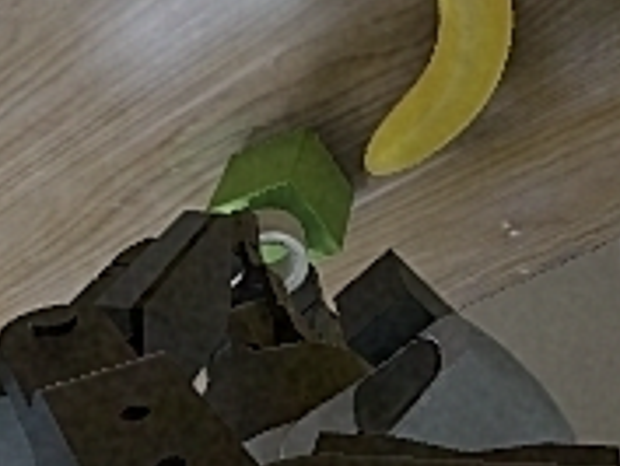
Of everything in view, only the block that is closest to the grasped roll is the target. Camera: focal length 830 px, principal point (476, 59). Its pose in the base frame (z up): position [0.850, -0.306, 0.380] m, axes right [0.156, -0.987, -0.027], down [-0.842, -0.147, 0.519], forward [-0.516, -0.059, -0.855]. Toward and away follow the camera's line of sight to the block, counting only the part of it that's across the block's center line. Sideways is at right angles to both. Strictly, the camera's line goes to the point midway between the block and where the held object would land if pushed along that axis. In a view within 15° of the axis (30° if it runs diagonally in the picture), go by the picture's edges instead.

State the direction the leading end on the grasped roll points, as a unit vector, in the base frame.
[-0.20, 0.27, -0.94]
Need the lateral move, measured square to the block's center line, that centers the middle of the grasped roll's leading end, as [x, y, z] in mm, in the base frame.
[-5.6, -1.3, 0.0]
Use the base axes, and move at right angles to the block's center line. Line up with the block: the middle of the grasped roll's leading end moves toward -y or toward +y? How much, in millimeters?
-y, 1.3 mm
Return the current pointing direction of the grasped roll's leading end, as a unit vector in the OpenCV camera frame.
[-0.27, -0.36, 0.89]
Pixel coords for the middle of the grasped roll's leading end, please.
(266, 241)
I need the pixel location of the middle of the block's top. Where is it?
(273, 233)
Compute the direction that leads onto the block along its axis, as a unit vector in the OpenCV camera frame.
[0.03, -0.52, 0.85]
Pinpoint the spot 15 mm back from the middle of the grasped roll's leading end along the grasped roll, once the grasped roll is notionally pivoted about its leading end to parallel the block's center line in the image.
(258, 262)
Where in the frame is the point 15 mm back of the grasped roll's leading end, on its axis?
(267, 257)
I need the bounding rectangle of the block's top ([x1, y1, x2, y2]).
[202, 181, 342, 281]
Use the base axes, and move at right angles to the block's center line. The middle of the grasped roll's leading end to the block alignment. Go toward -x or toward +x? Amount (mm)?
Unclear from this view: probably between 13.0 mm -x and 2.0 mm -x. A closer look or another angle would help.
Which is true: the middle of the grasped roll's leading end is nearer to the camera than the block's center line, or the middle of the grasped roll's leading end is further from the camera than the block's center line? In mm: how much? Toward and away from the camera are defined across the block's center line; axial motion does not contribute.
Hard to tell from this view: probably between 7.0 mm nearer and 4.0 mm further. A closer look or another angle would help.
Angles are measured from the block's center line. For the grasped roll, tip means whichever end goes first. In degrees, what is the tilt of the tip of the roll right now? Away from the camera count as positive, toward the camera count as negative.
+15°
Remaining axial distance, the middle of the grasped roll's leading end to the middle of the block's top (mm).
Hard to tell from this far: about 0 to 30 mm. A closer look would settle it.
